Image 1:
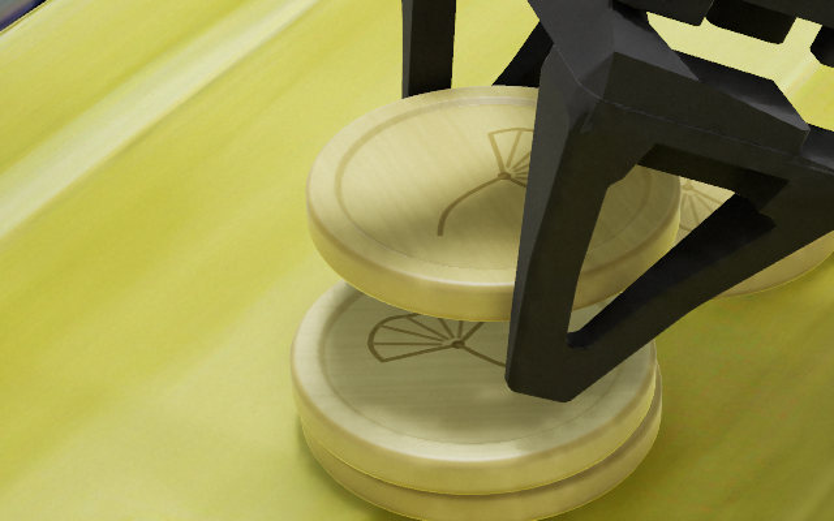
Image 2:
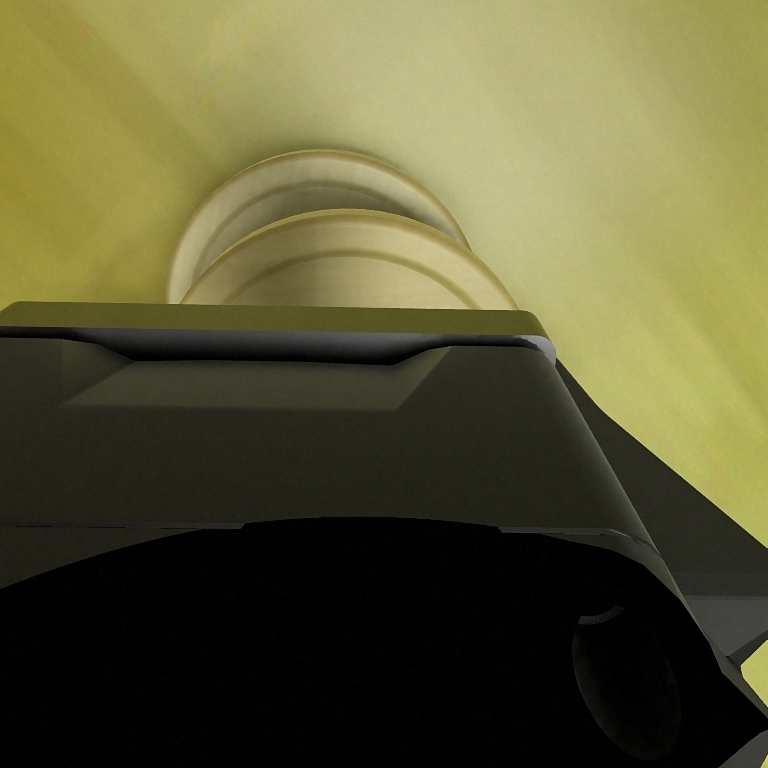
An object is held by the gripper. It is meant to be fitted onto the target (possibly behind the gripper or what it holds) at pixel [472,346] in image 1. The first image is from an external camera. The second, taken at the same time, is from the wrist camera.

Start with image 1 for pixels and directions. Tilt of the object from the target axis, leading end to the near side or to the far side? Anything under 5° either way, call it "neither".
neither
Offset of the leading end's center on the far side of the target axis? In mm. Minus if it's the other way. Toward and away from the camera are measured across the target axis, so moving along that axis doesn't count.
9.2
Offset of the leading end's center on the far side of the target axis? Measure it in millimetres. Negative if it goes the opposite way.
9.2
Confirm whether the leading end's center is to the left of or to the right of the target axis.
right
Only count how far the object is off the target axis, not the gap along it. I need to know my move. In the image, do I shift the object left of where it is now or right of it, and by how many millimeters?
Left of it, 4.7 mm
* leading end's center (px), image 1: (493, 216)
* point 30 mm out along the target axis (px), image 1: (470, 228)
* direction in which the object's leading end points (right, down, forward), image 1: [0.02, 0.82, 0.57]
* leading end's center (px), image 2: (351, 392)
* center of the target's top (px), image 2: (324, 319)
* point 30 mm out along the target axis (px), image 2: (313, 366)
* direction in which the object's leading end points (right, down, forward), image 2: [-0.01, -0.41, 0.91]
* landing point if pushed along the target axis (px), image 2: (355, 347)
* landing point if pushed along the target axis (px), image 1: (494, 319)
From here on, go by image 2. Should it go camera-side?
Yes.
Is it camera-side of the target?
No.
